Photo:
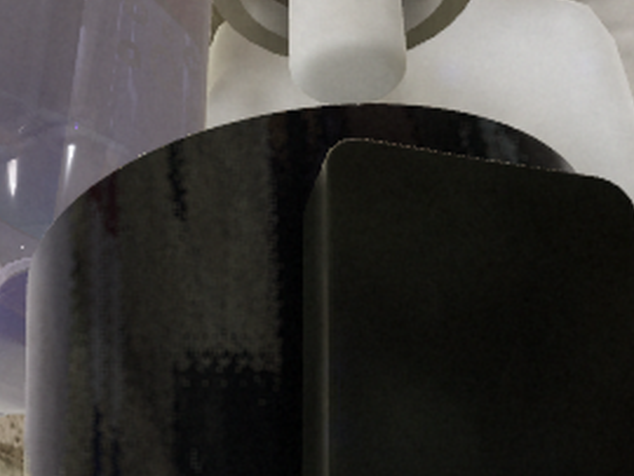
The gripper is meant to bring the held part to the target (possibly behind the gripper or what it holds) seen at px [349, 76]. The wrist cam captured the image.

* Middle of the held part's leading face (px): [314, 277]
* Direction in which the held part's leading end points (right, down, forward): [-0.12, -0.77, 0.63]
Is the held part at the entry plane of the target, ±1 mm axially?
No
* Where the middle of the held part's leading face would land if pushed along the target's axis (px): [308, 105]
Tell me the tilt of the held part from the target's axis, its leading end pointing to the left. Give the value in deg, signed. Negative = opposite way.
+7
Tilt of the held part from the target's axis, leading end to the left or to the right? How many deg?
7 deg left
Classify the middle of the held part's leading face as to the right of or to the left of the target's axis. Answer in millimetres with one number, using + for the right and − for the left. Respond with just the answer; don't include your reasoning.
-4.3
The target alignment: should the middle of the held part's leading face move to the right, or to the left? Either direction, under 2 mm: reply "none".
Right
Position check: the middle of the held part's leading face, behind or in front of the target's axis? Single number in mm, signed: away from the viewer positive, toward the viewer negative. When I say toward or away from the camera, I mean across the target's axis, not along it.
+4.5
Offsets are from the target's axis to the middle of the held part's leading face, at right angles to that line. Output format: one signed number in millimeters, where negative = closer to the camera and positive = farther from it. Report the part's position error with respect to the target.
4.5
